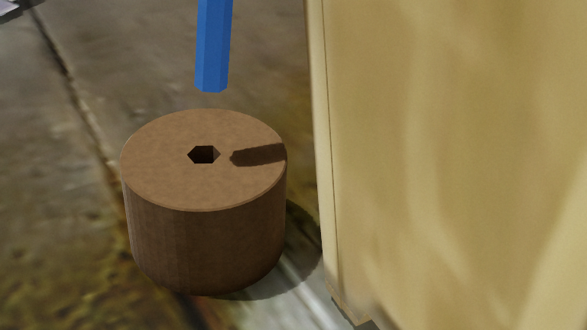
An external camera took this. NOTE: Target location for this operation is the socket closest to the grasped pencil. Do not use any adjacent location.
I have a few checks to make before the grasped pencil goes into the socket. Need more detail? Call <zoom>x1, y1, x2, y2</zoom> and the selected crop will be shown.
<zoom>80, 0, 330, 250</zoom>
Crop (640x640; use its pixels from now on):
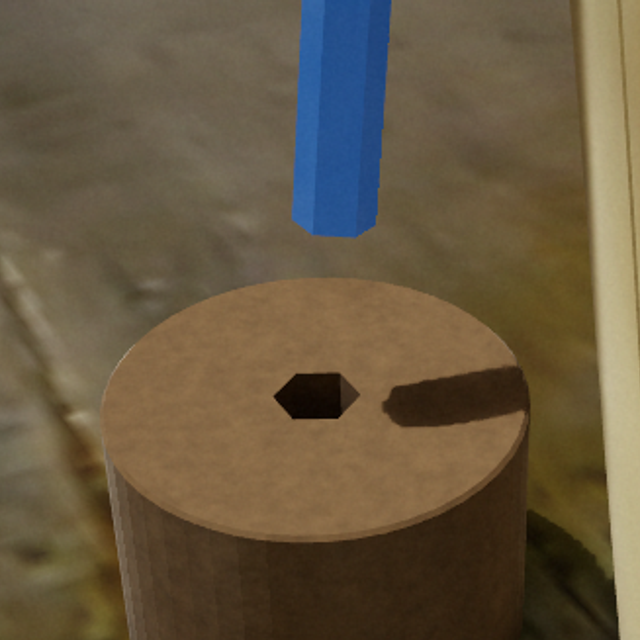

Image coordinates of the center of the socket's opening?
(316, 395)

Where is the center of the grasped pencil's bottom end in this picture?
(334, 222)

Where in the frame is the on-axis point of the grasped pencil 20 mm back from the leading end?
(344, 49)

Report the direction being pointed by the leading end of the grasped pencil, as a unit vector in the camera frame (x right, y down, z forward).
[-0.10, 0.88, 0.47]

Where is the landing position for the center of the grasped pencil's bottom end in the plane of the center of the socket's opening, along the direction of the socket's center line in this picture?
(341, 400)

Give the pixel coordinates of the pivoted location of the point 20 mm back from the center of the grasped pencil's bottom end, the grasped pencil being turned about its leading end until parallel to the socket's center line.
(327, 62)

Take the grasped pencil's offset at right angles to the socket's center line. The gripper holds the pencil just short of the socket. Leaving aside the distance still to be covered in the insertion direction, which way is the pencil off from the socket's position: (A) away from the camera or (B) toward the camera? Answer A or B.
B

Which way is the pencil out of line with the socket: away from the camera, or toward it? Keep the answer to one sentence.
It is out of line toward the camera.

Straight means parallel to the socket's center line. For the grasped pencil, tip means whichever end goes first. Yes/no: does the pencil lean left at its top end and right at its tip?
no

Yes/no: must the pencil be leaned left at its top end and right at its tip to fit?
yes

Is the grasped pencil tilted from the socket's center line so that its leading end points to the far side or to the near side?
Near side
